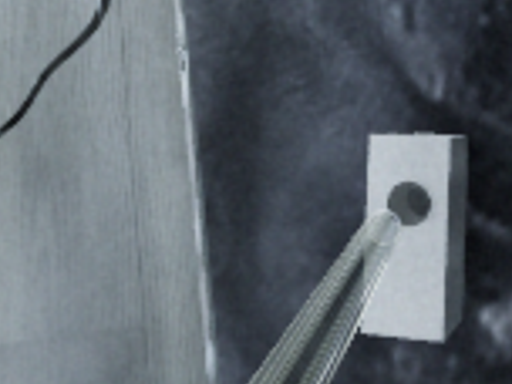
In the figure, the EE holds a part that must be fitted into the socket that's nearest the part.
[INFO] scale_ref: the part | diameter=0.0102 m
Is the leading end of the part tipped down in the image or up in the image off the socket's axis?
Up
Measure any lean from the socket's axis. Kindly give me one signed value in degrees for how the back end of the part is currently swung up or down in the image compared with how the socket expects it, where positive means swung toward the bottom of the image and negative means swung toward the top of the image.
+5°
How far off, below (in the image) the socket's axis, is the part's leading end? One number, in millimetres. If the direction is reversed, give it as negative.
5.6
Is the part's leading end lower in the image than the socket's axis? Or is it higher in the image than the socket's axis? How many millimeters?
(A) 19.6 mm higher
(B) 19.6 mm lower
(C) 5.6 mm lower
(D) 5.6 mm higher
C
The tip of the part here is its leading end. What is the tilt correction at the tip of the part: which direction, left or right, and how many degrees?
Right, 6°
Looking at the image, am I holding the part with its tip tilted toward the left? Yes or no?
Yes
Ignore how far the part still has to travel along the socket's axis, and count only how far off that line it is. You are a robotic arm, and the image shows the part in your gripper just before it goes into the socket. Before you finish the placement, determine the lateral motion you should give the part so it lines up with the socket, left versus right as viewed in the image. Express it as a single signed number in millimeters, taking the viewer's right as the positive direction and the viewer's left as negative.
+4.8 mm
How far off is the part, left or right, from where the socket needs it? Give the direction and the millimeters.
4.8 mm left
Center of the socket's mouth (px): (408, 203)
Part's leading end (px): (383, 227)
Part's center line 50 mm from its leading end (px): (358, 270)
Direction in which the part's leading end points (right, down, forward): [0.18, 0.00, 0.98]
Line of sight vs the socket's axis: 12°
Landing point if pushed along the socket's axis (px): (392, 223)
